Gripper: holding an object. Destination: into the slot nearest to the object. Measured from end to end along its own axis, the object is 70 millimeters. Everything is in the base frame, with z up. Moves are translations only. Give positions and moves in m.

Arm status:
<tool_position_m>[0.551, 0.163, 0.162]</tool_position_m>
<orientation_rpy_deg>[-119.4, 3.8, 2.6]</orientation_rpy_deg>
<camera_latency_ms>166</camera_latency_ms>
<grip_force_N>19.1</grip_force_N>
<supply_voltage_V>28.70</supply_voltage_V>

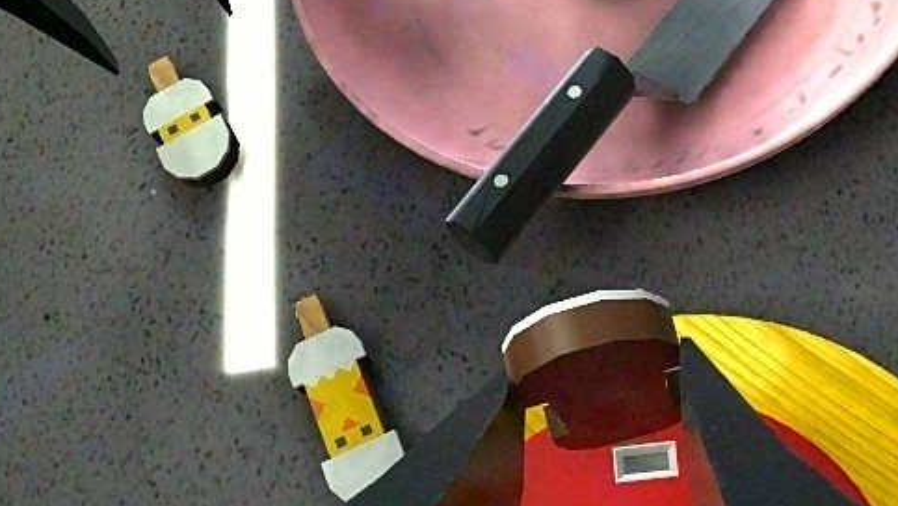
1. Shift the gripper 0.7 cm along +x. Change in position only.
[0.007, 0.000, 0.000]
